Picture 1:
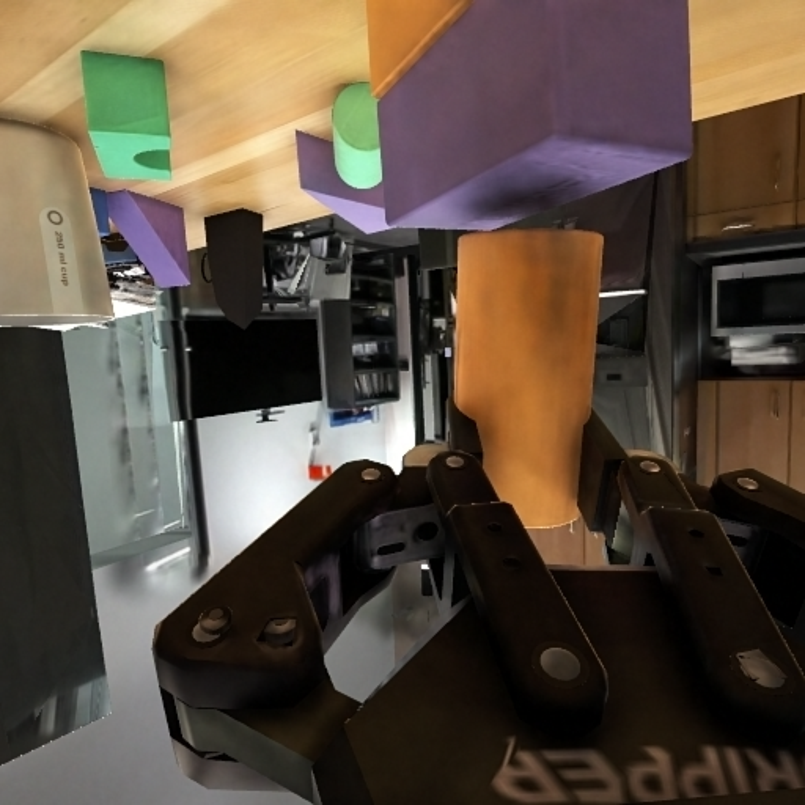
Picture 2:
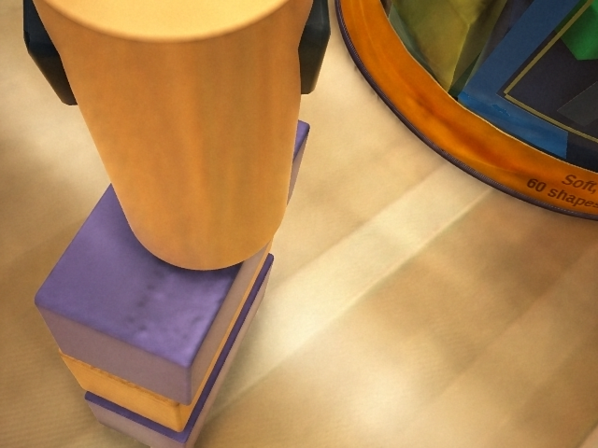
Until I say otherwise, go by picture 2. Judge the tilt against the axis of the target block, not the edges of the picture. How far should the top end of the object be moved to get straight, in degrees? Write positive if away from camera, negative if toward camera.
+5°
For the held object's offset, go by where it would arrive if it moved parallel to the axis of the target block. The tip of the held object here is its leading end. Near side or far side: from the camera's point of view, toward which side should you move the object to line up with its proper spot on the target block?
Far side
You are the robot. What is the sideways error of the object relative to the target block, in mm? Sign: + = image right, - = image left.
+4.7 mm
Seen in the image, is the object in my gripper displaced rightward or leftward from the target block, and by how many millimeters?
Rightward, 4.7 mm
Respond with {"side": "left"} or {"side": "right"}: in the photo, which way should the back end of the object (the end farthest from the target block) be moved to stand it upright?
{"side": "right"}
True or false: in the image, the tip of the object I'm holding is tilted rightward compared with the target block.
True
